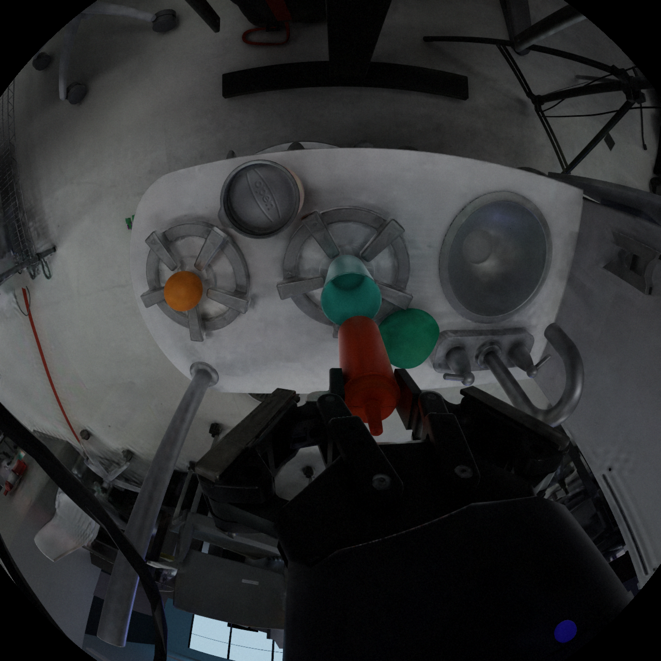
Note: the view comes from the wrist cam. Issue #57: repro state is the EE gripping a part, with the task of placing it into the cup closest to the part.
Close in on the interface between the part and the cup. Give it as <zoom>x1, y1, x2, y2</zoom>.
<zoom>230, 210, 540, 520</zoom>
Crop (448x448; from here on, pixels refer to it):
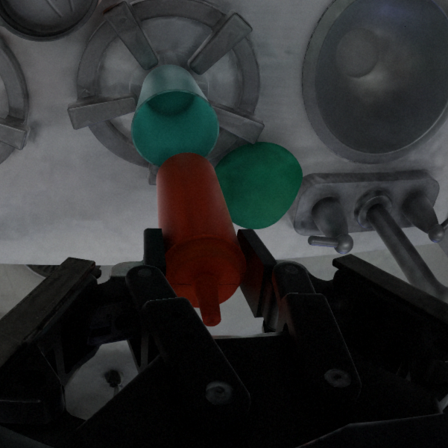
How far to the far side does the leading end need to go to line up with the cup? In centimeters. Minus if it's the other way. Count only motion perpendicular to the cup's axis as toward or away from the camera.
-3.04
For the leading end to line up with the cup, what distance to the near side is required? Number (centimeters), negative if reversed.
3.04
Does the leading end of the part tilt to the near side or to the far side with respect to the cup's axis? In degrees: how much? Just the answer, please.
far side, 6.7°
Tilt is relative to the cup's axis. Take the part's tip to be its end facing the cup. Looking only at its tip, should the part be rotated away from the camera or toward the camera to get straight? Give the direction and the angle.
Toward the camera, 6.7°
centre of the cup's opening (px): (175, 131)
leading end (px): (186, 179)
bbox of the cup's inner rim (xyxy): [133, 91, 217, 167]
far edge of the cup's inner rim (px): (181, 167)
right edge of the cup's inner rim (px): (217, 125)
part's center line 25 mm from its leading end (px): (190, 200)
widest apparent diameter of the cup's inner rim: 84 px
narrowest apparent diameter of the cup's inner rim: 76 px
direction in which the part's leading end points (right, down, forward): [0.01, -0.42, 0.91]
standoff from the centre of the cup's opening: 0.24 cm
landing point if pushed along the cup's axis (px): (185, 177)
